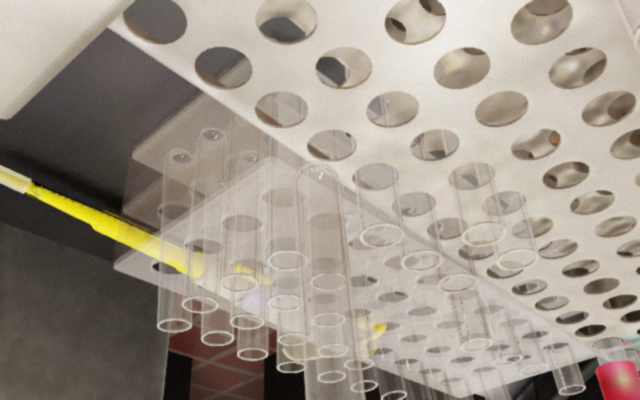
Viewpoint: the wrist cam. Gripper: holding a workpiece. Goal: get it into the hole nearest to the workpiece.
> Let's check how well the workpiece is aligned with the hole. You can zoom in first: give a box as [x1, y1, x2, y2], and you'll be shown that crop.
[200, 30, 500, 330]
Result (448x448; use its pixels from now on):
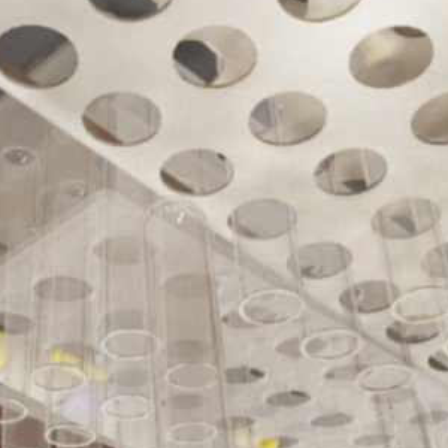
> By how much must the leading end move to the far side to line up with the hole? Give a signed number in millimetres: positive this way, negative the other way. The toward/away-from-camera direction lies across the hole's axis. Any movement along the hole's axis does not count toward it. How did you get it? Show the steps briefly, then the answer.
Leading end at [170, 203], hole at [196, 173]
Gap along the axis ≈ 8.9 mm
Pushed straight in, it lands at [169, 162]
Its miss has a component of 12.2 px to the near side
Scale that way ≈ 3.8 px/mm
Offset = 12.2 / 3.8 = 3.2 mm
So: 3.2
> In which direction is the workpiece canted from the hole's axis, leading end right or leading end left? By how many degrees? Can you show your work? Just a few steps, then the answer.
Leading end at [170, 203]
30 mm back along its center line: [185, 364]
If it were straight, that would be at [177, 364]
The difference has a component of 7.9 px right
At about 6.83 px/mm, that's 7.9 / 6.83 = 1.2 mm
Its back end leans asin(1.2 / 30) = 2° that way, so its leading end points left
So: Left, 2°
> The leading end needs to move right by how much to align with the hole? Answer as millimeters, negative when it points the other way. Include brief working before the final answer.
Leading end at [170, 203], hole at [196, 173]
Gap along the axis ≈ 8.9 mm
Pushed straight in, it lands at [169, 162]
Its miss has a component of 27.2 px left
Scale that way ≈ 5.85 px/mm
Offset = 27.2 / 5.85 = 4.6 mm
So: 4.6
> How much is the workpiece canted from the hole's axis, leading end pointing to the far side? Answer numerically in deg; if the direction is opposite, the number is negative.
0
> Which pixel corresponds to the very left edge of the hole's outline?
[159, 175]
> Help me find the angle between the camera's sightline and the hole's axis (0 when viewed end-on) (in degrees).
50°
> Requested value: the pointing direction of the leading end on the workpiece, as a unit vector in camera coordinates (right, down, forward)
[-0.08, -0.81, 0.58]
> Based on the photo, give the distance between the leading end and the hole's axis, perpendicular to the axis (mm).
5.6 mm
